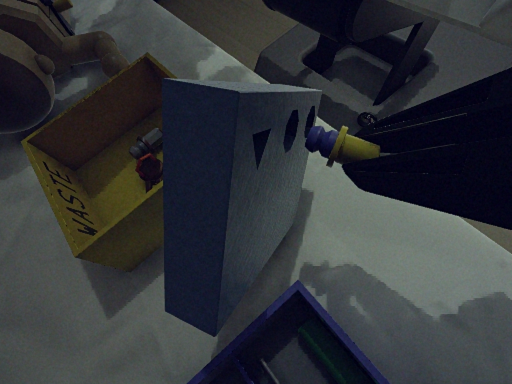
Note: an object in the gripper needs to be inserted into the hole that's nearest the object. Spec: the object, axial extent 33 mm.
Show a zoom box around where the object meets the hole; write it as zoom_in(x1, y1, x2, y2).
zoom_in(270, 70, 400, 200)
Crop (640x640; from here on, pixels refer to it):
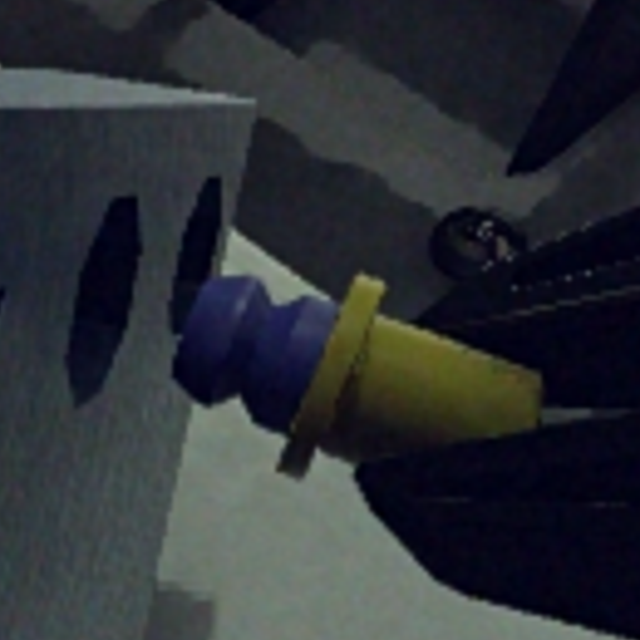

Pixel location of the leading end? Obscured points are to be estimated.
[189, 328]

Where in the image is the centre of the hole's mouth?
[105, 302]

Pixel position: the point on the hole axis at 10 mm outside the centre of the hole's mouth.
[206, 323]

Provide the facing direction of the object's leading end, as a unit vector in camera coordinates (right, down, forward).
[-0.90, -0.38, 0.20]

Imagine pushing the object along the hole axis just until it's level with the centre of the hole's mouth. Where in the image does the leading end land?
[121, 313]

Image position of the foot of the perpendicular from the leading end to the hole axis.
[177, 317]

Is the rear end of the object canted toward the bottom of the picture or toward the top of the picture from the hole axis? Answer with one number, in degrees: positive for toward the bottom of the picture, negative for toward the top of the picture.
8

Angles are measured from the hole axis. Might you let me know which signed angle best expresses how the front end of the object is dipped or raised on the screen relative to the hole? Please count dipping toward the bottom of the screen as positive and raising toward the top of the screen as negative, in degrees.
-8°

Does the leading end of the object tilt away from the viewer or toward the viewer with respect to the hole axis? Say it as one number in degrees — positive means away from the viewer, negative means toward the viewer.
-5

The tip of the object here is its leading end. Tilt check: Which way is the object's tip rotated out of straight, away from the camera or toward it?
The tip is rotated 5° toward the camera.

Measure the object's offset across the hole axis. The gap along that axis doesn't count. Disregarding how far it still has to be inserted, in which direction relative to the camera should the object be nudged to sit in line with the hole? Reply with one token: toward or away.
toward
